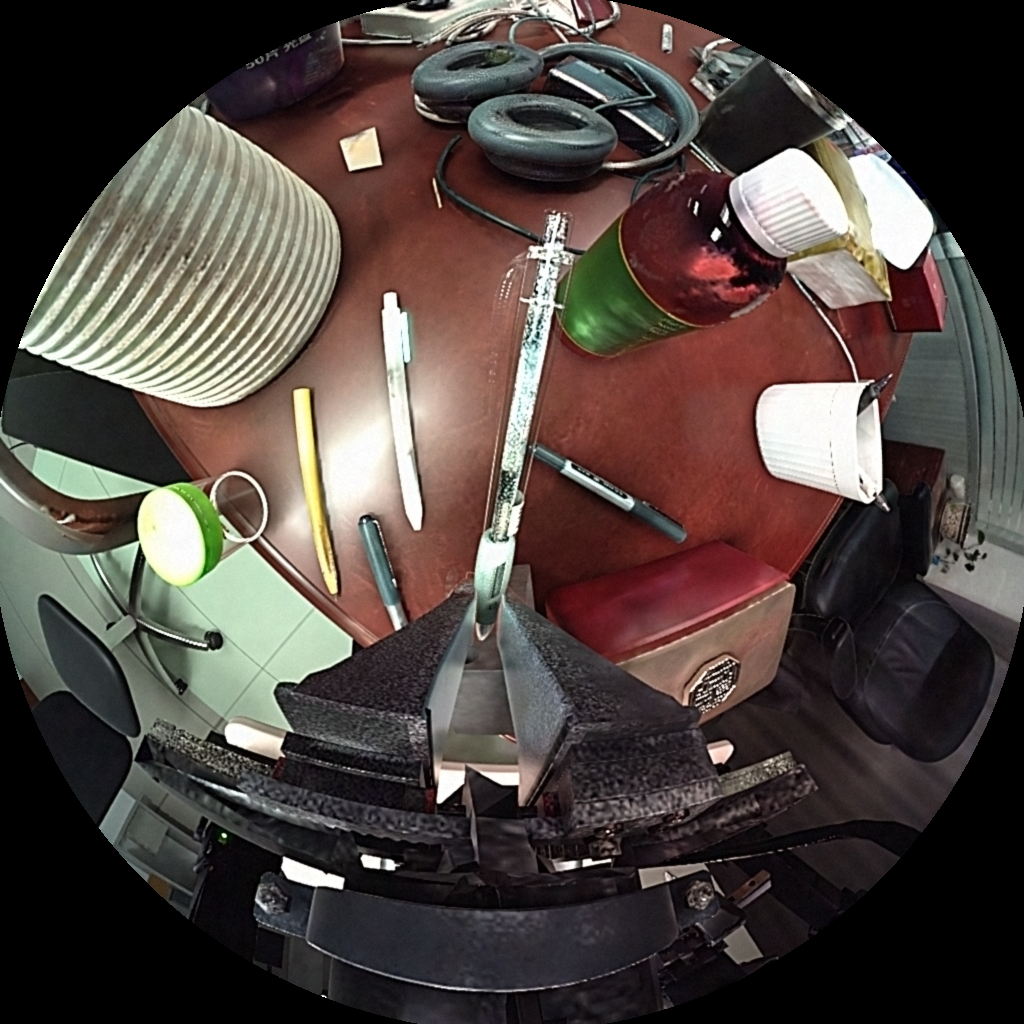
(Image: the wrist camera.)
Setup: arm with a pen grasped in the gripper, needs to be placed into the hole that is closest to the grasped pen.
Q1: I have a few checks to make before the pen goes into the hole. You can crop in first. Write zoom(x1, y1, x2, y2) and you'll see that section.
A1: zoom(430, 510, 590, 670)
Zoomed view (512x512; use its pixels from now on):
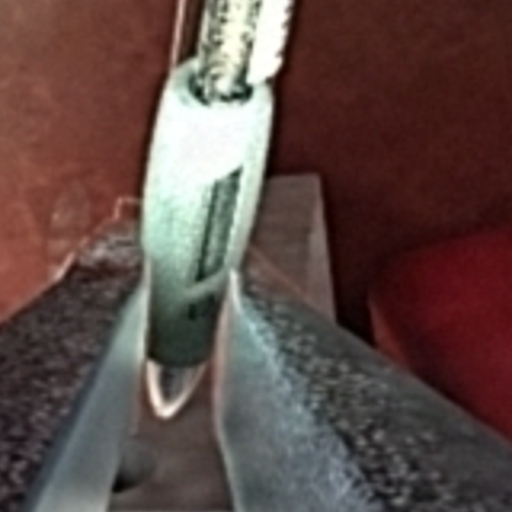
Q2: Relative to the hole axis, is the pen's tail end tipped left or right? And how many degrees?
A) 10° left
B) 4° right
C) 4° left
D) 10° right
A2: D
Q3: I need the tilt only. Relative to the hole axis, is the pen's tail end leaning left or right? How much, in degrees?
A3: right, 10°
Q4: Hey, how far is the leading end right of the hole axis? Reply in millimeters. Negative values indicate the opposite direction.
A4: +8
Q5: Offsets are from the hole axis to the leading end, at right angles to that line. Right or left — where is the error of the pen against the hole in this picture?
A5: Right
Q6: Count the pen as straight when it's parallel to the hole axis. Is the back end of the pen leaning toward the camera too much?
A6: Yes
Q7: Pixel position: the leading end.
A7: (163, 411)
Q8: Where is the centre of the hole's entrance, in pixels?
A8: (112, 465)
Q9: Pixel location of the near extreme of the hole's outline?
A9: (118, 492)
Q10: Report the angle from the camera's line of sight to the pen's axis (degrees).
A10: 32°
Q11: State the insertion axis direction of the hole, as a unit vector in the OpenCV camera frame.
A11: [0.12, 0.96, 0.26]
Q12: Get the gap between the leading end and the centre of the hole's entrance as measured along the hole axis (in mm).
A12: 8 mm
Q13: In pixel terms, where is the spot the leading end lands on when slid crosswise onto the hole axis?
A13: (101, 419)
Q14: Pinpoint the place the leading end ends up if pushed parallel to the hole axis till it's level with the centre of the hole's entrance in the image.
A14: (172, 457)
